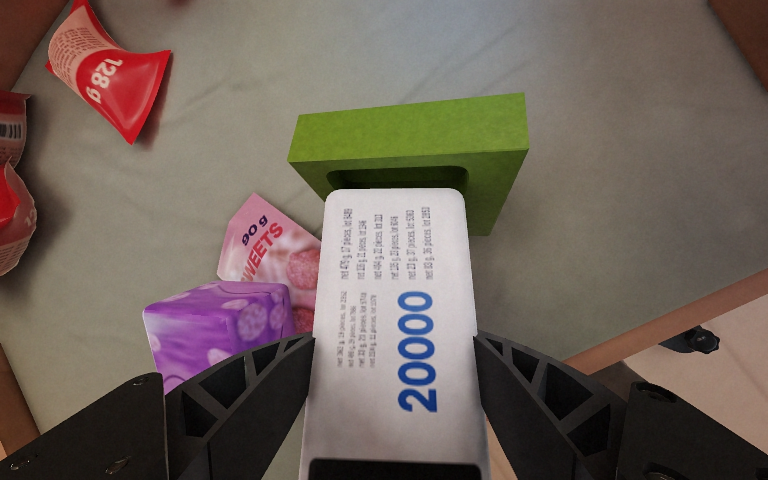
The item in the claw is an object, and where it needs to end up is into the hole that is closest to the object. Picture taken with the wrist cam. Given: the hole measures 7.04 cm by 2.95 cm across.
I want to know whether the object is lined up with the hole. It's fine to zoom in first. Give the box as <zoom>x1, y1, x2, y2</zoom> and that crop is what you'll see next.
<zoom>140, 60, 560, 480</zoom>
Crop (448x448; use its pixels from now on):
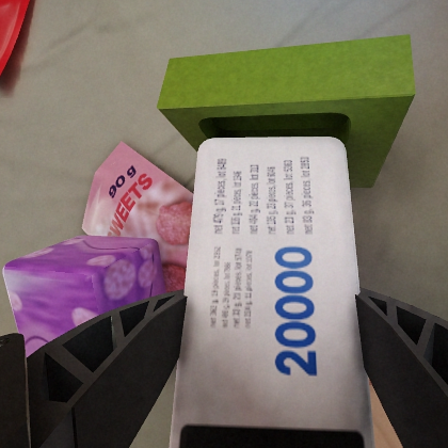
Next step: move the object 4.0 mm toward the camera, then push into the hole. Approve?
Not yet. Tilt the object's tail end 5.1° left, pivoting on its leading end. Roll it 9.8° counterclockwise, as seen from its tail end. Then make that move, and push it straight in.
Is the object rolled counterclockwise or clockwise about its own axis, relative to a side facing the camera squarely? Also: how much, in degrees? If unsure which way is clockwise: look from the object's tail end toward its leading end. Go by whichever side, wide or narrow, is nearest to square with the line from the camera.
counterclockwise, 0.5°
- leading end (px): [271, 145]
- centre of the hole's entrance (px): [273, 133]
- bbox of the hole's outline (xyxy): [200, 113, 350, 148]
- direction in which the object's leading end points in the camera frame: [0.01, -0.95, 0.33]
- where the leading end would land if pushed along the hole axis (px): [271, 137]
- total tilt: 5.1°
